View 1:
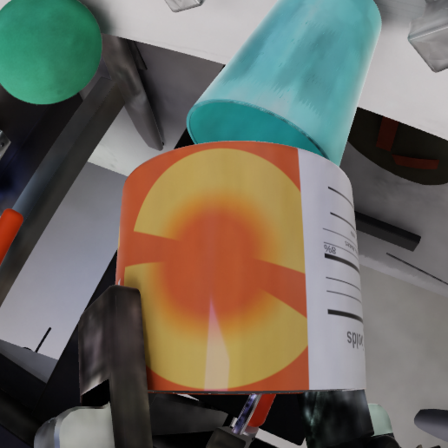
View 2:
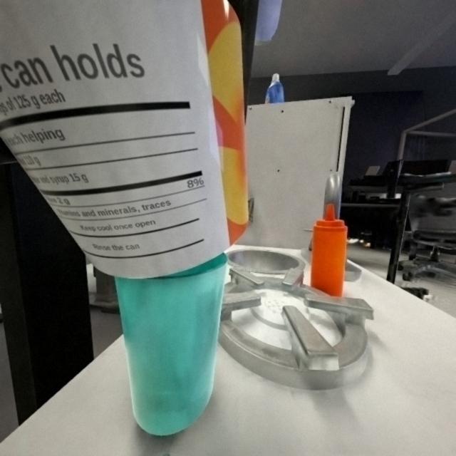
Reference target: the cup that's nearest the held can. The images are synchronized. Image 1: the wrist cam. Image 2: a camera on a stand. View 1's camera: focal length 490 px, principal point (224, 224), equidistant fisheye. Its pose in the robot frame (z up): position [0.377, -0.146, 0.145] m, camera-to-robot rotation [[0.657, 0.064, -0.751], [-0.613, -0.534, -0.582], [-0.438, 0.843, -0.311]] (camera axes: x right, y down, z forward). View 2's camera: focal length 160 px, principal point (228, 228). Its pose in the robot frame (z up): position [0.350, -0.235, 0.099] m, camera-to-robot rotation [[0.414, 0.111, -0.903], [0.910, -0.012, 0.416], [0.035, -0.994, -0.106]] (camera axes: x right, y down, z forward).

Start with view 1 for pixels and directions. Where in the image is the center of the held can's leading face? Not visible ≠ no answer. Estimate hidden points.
(237, 195)
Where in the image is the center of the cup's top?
(257, 154)
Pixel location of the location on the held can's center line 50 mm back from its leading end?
(238, 374)
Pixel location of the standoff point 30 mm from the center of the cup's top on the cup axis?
(212, 240)
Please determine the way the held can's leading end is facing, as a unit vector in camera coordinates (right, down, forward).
[0.00, -0.94, 0.35]
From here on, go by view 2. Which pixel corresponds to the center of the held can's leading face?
(176, 224)
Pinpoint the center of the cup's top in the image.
(176, 255)
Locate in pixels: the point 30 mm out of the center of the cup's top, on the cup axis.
(176, 190)
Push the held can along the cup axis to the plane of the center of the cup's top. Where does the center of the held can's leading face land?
(176, 256)
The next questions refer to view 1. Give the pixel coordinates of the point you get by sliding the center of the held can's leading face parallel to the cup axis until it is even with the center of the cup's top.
(258, 154)
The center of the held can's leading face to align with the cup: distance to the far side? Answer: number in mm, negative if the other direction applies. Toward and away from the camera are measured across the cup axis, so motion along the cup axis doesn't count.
1
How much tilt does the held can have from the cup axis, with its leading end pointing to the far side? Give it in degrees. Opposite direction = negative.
4.9
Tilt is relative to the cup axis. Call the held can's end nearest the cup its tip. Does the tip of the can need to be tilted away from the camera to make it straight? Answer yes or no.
no
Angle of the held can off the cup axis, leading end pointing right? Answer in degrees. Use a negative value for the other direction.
-25.4
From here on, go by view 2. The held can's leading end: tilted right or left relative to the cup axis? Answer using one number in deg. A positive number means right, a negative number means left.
14.7
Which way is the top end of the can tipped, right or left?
It's tipped left.
